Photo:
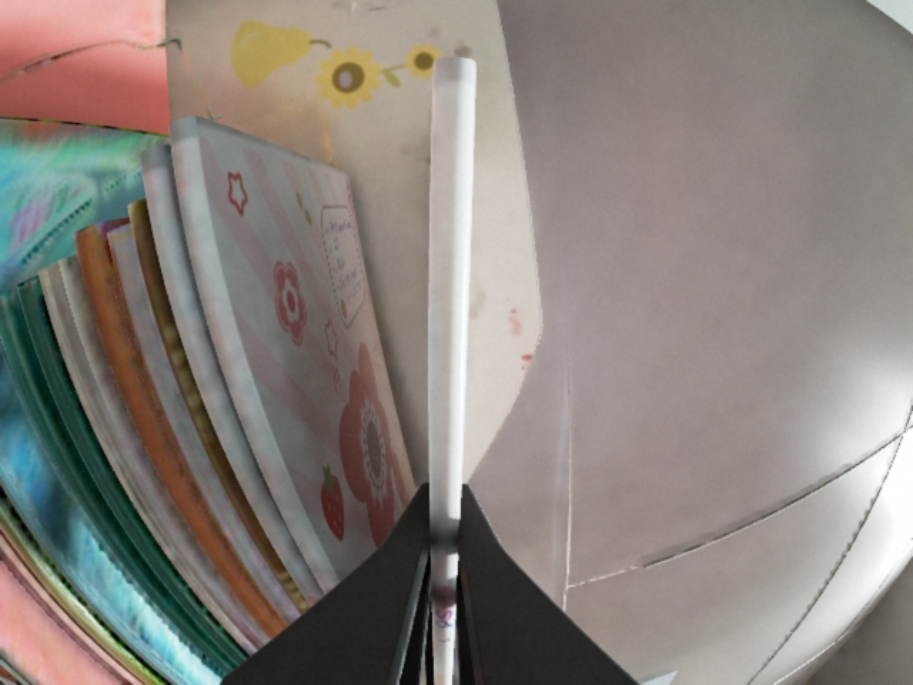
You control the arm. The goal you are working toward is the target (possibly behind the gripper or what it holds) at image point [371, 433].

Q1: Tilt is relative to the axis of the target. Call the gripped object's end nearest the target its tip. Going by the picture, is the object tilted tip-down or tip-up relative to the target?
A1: tip-up

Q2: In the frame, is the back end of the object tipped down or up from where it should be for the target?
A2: down

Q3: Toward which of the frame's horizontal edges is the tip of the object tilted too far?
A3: Toward the top edge
